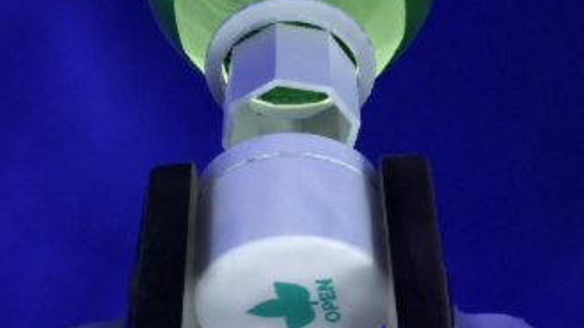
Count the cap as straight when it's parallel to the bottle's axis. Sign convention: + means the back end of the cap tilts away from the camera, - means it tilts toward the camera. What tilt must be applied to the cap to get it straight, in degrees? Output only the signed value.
-5

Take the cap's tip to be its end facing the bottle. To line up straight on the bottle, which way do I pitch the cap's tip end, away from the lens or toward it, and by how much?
Away from the lens, 5°

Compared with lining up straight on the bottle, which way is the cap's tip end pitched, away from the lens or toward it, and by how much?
Toward the lens, 5°

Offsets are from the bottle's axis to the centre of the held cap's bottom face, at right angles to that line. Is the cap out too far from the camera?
No

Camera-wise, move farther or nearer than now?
Farther

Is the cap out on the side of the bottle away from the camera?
No
